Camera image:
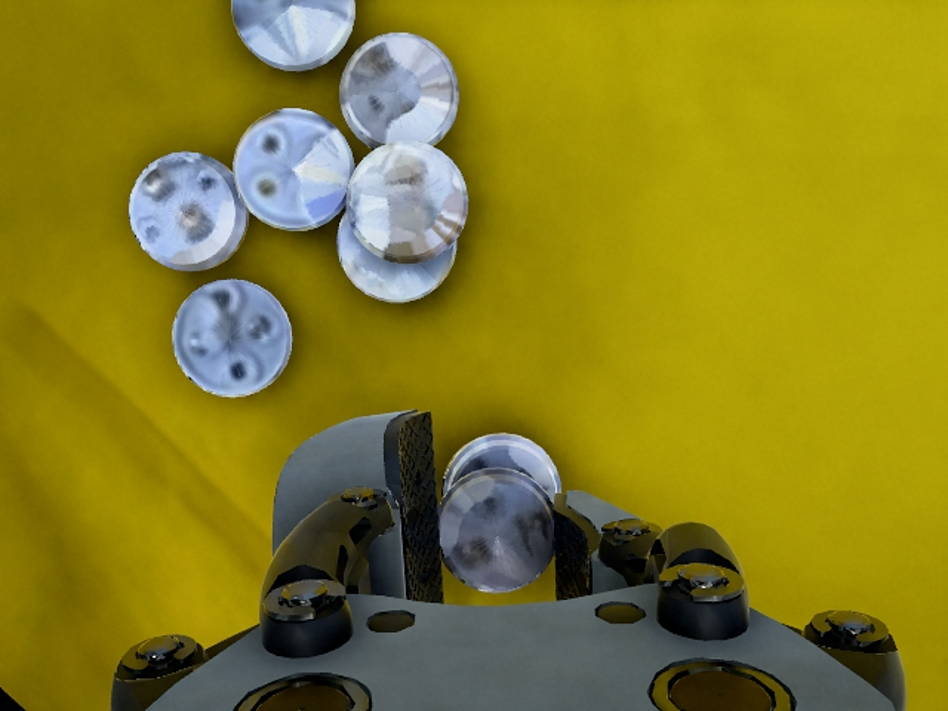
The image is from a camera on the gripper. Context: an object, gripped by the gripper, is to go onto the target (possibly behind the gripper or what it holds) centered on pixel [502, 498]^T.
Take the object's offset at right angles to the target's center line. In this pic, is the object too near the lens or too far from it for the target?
Too far
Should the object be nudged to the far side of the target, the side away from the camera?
No
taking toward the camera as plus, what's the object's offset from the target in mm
-5 mm
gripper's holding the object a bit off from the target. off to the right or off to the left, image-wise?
to the left
